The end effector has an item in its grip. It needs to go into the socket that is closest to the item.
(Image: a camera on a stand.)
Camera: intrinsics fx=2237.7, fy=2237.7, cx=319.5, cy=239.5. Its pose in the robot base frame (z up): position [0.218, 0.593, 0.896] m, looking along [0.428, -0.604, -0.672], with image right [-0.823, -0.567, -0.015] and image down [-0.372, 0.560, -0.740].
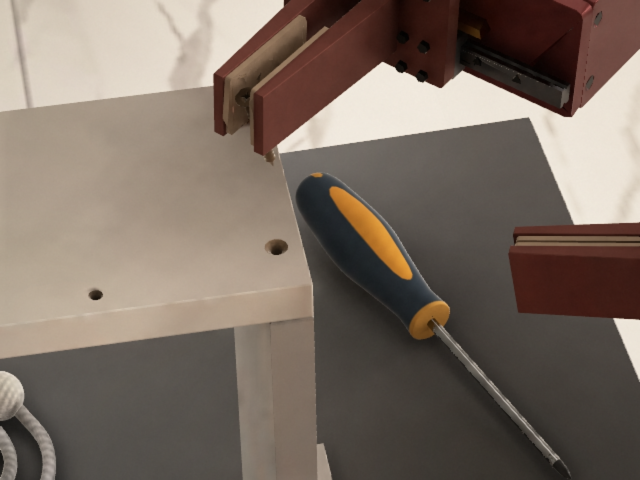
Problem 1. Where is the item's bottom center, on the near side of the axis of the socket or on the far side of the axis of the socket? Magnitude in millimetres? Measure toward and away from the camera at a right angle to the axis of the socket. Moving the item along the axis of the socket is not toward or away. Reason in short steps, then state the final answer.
Bottom at (273, 166), socket at (276, 247)
Gap along the axis ≈ 34.9 mm
Pushed straight in, it lands at (276, 248)
Its miss has a component of 1.2 px to the near side
Scale that way ≈ 2.07 px/mm
Offset = 1.2 / 2.07 = 0.6 mm
Answer: near side, 0.6 mm

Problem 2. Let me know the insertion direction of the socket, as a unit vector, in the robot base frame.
[0.00, 0.00, -1.00]

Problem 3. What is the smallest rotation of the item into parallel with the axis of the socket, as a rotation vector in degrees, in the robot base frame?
[17, -2, 0]

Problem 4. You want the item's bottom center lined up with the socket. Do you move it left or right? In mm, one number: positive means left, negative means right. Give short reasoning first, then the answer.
Bottom at (273, 166), socket at (276, 247)
Gap along the axis ≈ 34.9 mm
Pushed straight in, it lands at (276, 248)
Its miss has a component of 0.1 px right
Scale that way ≈ 3.07 px/mm
Offset = 0.1 / 3.07 = 0.0 mm
Answer: 0.0

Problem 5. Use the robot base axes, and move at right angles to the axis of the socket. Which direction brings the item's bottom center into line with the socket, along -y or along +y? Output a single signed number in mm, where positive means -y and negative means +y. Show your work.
Move right ≈ 0.0 mm, along [-0.80, -0.60, 0.00]
Move to the far side ≈ 0.6 mm, along [0.60, -0.80, 0.00]
y: 0.0 × -0.6 + 0.6 × -0.8 = -0.5 mm
Answer: 0.5

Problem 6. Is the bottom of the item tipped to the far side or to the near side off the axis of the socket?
far side

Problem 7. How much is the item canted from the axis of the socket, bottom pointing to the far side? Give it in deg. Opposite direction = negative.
13

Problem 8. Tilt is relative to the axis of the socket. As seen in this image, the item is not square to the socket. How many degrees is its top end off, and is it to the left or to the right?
12 degrees, to the left

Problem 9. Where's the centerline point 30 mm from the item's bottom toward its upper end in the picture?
(251, 109)

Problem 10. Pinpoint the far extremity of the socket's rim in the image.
(276, 240)

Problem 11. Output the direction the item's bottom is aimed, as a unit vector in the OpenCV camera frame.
[0.21, 0.55, 0.81]
